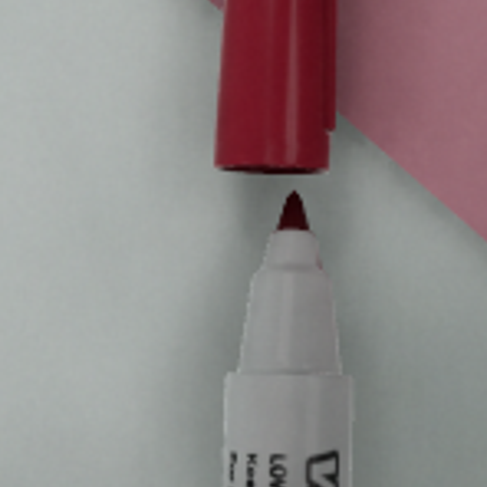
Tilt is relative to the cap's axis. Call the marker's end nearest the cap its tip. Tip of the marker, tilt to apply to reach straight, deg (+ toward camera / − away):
13°
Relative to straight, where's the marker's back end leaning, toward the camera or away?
It's leaning toward the camera.
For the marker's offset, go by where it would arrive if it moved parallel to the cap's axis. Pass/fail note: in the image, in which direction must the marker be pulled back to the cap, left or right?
Left
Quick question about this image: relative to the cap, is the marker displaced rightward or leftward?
It's displaced rightward.
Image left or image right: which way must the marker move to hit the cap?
Image left
